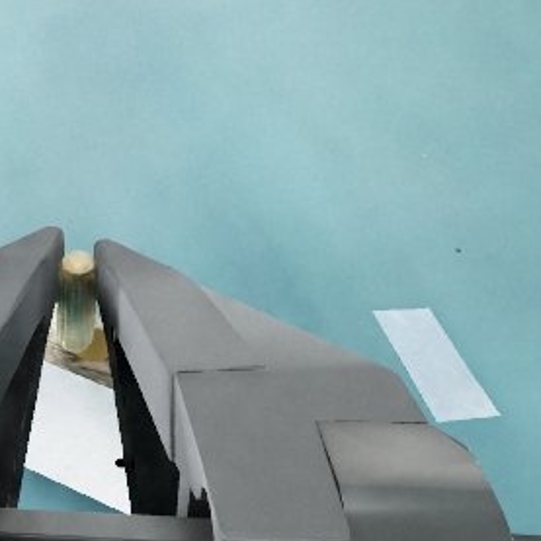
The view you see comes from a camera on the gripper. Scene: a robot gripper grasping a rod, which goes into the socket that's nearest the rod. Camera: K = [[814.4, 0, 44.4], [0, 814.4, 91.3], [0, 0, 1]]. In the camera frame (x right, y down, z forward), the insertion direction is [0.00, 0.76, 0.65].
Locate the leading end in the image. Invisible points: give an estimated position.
(74, 340)
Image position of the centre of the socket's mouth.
(92, 344)
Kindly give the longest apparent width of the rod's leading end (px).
34 px
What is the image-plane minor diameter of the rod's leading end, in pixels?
29 px
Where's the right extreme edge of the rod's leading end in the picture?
(92, 341)
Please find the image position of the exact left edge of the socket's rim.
(73, 343)
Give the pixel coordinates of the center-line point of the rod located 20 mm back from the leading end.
(77, 277)
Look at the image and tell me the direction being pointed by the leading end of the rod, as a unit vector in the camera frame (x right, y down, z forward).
[-0.01, 0.79, 0.61]
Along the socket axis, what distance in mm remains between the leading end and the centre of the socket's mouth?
1.2 mm
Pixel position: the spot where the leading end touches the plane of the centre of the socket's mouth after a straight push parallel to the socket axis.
(74, 343)
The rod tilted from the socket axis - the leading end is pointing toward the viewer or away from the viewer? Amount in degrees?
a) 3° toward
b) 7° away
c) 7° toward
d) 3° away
a
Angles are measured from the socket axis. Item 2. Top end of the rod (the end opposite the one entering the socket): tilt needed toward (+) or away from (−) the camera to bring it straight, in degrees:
3°
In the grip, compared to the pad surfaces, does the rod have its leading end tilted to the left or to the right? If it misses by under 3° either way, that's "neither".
neither
